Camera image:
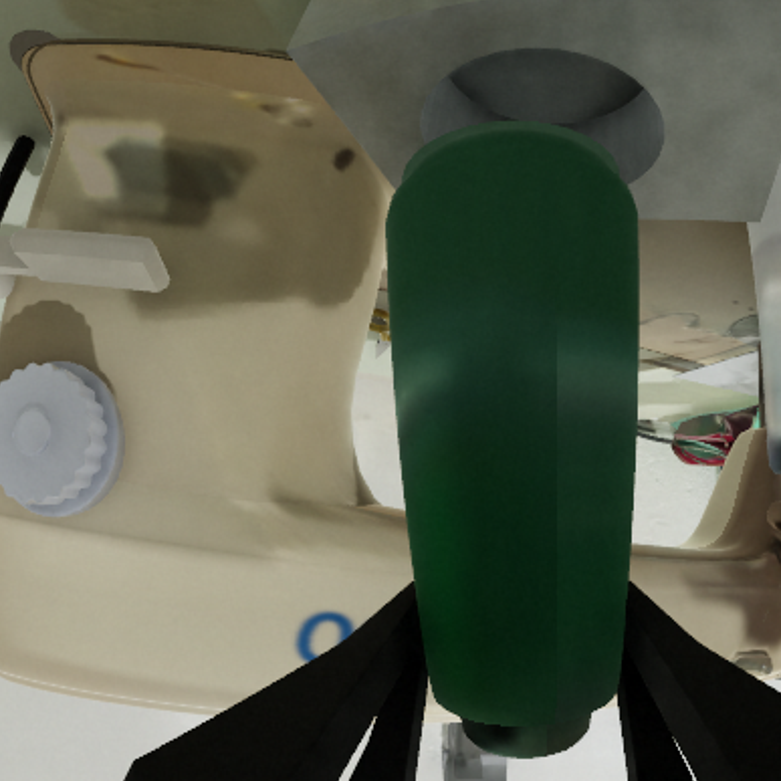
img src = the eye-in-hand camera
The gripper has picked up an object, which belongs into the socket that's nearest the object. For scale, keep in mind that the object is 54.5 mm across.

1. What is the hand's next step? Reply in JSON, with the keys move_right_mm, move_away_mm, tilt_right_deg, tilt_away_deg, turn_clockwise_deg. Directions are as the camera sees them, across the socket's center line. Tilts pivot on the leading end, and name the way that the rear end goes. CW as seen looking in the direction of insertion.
{"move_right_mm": 6.1, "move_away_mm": -3.1, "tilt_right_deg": -6, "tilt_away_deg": -4, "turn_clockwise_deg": 0}

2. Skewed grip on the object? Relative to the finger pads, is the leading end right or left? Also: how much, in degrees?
left, 1 degree

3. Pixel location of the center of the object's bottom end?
(511, 184)

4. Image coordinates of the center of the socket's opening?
(542, 137)

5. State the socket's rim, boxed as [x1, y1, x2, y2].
[420, 47, 664, 201]

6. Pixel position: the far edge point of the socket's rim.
(534, 201)

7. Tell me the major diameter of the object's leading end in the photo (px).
216 px

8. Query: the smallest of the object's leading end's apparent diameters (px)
110 px

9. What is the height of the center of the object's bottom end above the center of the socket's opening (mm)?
12.7 mm

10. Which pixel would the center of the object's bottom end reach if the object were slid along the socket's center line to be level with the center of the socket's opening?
(515, 143)

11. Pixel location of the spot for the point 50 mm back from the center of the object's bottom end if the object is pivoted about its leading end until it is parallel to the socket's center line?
(492, 398)
